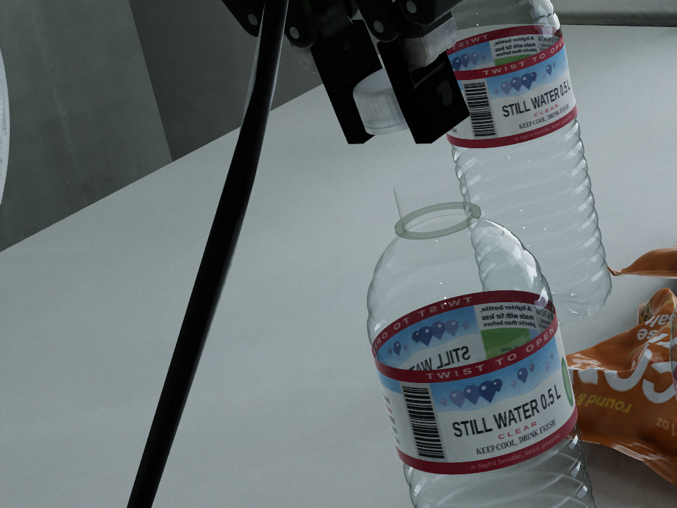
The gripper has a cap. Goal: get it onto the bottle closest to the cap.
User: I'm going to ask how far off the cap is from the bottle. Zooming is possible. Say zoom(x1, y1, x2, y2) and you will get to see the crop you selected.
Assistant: zoom(340, 60, 530, 250)
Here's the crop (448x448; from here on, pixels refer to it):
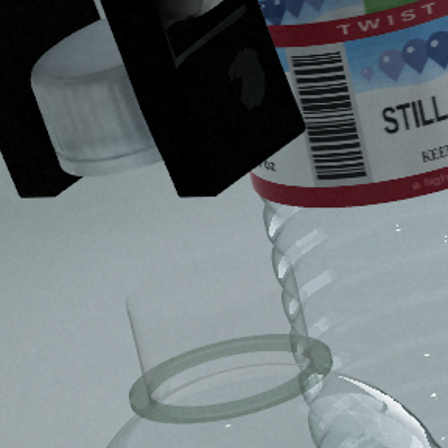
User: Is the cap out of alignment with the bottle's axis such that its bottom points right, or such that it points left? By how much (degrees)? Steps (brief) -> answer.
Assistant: Bottom at (152, 130)
10 mm back along its center line: (128, 67)
If it were straight, that would be at (137, 64)
The difference has a component of 8.8 px left
At about 7.04 px/mm, that's 8.8 / 7.04 = 1.2 mm
Its rear end leans asin(1.2 / 10) = 7° that way, so its bottom points right
=> 7° right
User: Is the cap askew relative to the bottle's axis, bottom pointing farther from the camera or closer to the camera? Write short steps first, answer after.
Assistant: If it were straight, the cap would be seen about 73° from end-on
It's seen about 72° from end-on
Its rear end leans 73 - 72 = 1° closer to the camera, so its bottom points farther from the camera
=> farther
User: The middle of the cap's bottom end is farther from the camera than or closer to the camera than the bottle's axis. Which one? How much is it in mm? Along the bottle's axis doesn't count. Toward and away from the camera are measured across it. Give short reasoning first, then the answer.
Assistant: Bottom at (152, 130), bottle at (229, 372)
Gap along the axis ≈ 34.3 mm
Pushed straight on, it lands at (203, 351)
Its miss has a component of 25.8 px farther from the camera
Scale that way ≈ 2.32 px/mm
Offset = 25.8 / 2.32 = 11.1 mm
=> 11.1 mm farther
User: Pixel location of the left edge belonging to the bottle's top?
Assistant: (127, 396)
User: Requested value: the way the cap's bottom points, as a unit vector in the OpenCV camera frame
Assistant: [0.35, 0.87, 0.36]
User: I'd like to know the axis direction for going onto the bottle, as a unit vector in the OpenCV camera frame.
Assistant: [0.23, 0.91, 0.34]
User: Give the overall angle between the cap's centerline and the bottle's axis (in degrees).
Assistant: 7
